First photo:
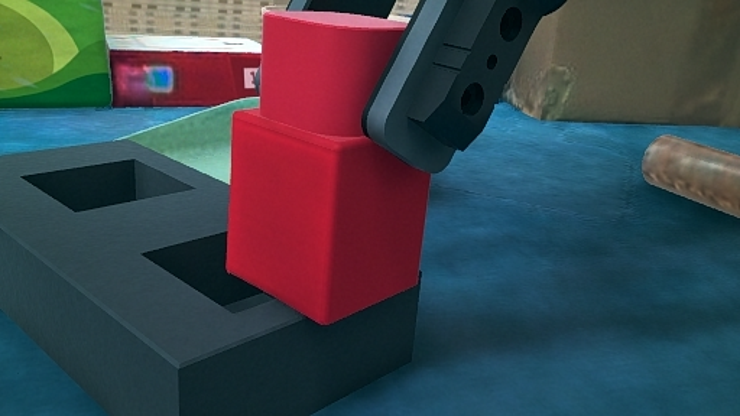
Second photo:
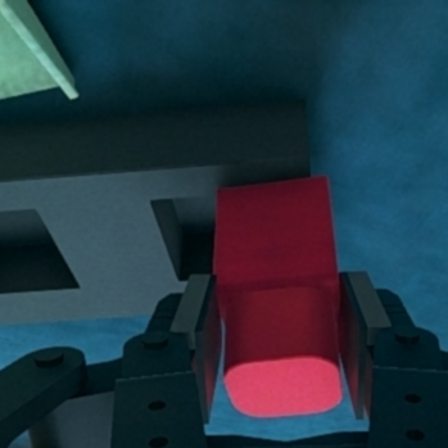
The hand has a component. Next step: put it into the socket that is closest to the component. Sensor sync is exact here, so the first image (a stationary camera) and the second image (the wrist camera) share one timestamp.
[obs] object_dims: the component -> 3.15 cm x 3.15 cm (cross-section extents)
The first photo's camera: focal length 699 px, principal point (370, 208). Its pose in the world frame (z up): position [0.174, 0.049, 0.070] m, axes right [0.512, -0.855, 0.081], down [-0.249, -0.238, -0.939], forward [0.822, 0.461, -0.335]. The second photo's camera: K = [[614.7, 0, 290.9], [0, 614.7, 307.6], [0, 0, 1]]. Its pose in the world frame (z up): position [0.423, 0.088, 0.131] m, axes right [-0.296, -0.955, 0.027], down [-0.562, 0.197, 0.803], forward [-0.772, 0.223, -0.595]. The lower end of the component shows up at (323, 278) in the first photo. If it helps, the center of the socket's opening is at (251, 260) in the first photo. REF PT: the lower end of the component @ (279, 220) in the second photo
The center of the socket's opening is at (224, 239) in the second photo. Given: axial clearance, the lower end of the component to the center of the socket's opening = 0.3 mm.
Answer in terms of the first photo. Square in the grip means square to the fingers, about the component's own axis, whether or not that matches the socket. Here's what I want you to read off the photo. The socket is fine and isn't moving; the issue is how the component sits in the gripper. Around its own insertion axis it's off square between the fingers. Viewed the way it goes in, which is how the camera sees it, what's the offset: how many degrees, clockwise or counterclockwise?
7.5 degrees counterclockwise

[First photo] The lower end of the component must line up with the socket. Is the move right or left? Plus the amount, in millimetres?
16.9 mm left

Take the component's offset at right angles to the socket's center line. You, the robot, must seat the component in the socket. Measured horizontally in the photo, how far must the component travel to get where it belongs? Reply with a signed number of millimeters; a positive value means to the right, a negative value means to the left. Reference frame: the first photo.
-16.9 mm
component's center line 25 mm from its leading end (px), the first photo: (331, 174)
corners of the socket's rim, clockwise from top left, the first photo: (139, 253), (264, 221), (362, 268), (233, 314)
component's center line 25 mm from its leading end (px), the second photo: (281, 285)
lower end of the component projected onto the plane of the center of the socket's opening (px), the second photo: (279, 219)
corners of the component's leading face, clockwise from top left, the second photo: (216, 187), (327, 174), (335, 250), (237, 260)

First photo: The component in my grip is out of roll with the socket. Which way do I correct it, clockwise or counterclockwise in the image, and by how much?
Clockwise, by 2.4°.
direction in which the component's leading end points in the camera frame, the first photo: [-0.09, 0.94, 0.33]

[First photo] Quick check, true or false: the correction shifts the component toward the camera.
False

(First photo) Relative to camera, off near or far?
Near
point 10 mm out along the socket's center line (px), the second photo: (222, 264)
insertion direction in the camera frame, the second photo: [-0.03, -0.80, 0.59]
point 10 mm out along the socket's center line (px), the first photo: (252, 221)
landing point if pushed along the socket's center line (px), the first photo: (323, 279)

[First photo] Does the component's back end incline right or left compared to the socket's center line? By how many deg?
0.7 degrees right
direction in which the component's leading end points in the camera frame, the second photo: [-0.03, -0.80, 0.60]

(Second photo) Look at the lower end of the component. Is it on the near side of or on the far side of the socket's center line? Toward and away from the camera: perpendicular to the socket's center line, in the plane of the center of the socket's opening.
near side

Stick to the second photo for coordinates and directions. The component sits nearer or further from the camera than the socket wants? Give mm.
Nearer, 9.3 mm.

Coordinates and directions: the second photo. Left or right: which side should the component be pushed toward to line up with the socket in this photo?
left

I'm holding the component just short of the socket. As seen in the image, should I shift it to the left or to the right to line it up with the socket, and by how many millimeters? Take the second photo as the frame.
To the left, 16.7 mm
